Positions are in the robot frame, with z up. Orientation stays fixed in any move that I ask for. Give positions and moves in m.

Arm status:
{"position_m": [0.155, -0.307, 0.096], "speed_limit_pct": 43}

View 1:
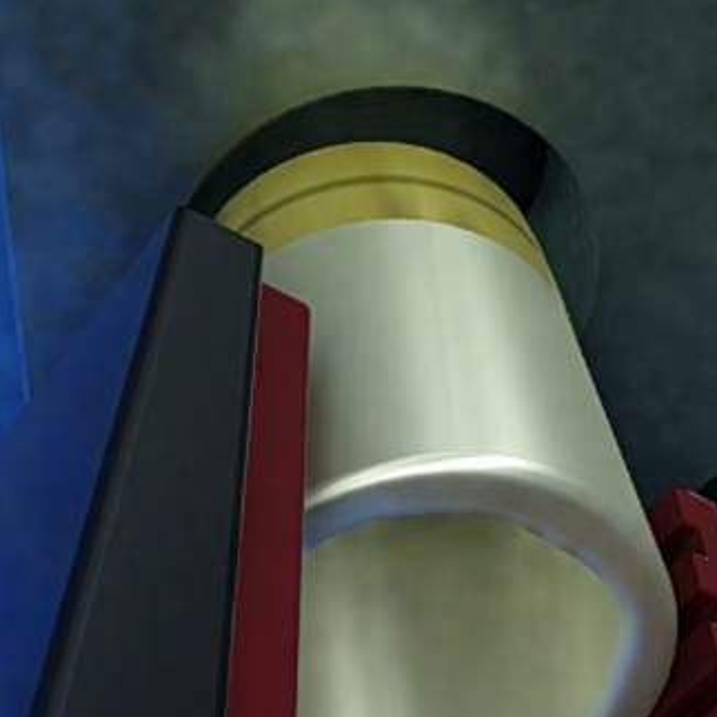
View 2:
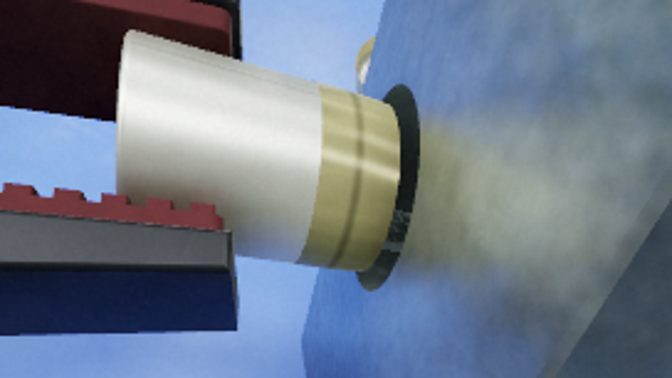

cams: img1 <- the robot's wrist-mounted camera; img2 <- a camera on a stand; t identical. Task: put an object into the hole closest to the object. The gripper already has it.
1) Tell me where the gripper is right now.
[0.155, -0.307, 0.096]
